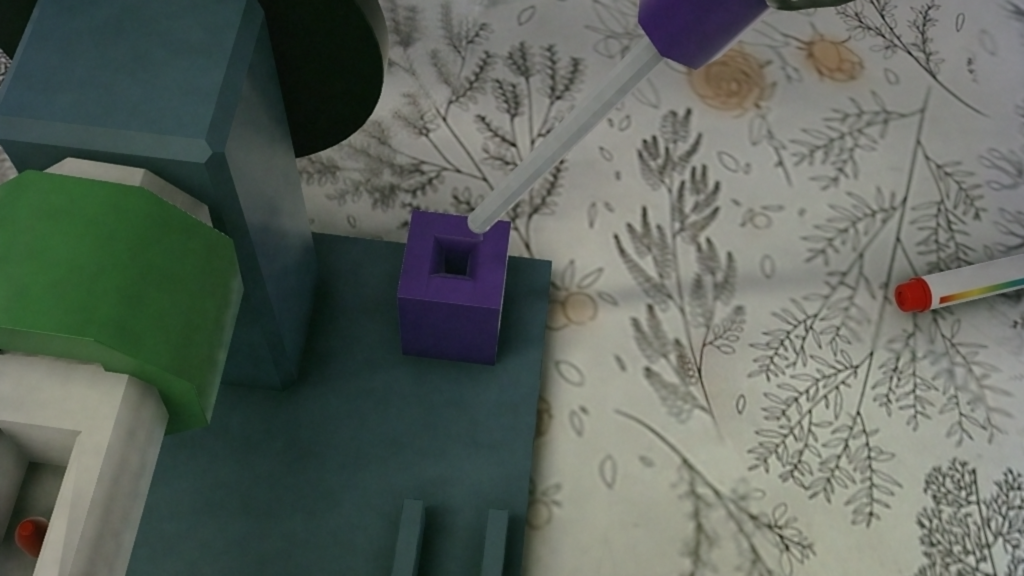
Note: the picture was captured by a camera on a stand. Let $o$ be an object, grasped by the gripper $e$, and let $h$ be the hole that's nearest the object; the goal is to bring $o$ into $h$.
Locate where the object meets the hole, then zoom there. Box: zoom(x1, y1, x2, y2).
zoom(350, 110, 600, 360)
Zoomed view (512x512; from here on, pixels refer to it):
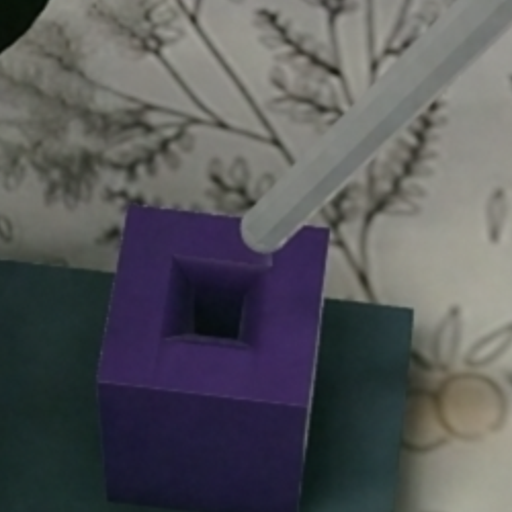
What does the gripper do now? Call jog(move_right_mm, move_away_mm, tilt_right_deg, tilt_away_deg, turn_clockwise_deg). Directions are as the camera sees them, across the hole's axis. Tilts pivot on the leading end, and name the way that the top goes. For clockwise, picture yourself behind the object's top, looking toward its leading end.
jog(-4.4, 6.0, -22, 6, 0)
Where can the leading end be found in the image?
(255, 238)
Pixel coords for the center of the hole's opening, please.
(215, 302)
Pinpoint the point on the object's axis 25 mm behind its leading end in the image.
(351, 143)
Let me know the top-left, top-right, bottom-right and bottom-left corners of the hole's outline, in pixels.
(177, 258), (266, 269), (255, 347), (164, 336)
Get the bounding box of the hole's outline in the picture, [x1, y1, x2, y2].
[164, 258, 266, 347]
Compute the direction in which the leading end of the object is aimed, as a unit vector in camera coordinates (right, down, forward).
[-0.43, 0.34, 0.84]
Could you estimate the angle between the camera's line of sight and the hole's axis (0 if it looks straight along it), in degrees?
30°
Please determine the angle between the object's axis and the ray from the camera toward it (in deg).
34°
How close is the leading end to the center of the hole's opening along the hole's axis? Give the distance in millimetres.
25.4 mm
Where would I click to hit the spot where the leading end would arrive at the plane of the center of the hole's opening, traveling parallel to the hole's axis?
(250, 345)
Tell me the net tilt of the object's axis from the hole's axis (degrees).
23°
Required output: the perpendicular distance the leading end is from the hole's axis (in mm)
7.4 mm
